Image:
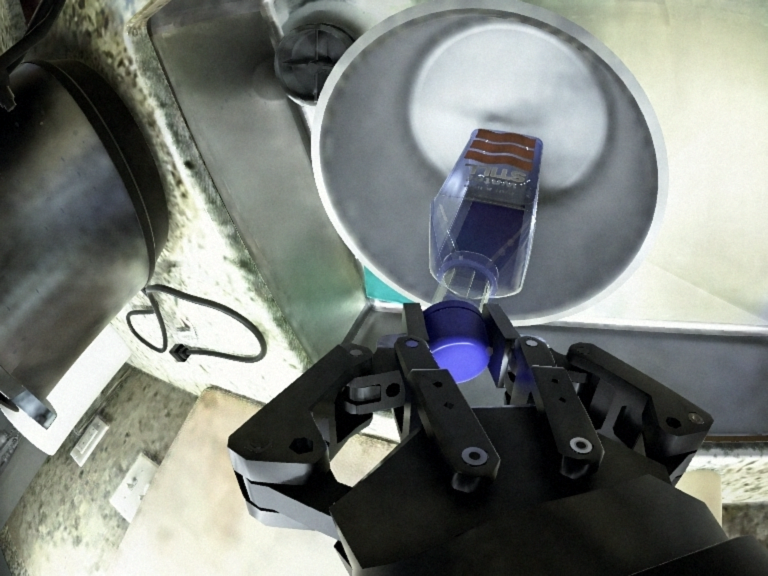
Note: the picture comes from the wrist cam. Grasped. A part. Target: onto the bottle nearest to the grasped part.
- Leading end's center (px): (449, 326)
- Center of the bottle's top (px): (456, 313)
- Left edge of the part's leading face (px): (415, 322)
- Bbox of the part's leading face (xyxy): [414, 300, 483, 349]
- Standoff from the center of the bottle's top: 10.8 mm
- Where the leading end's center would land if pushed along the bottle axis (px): (455, 310)
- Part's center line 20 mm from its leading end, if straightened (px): (436, 360)

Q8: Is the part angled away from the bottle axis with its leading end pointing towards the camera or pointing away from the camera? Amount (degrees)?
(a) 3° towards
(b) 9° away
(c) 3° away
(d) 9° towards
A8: b

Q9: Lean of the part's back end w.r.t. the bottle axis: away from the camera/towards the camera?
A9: Towards

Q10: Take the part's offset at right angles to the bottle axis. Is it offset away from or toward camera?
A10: Toward

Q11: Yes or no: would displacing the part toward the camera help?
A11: No

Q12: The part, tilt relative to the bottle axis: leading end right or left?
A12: Left

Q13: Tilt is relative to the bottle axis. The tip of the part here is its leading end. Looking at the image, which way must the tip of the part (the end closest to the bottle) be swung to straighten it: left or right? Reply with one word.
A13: right
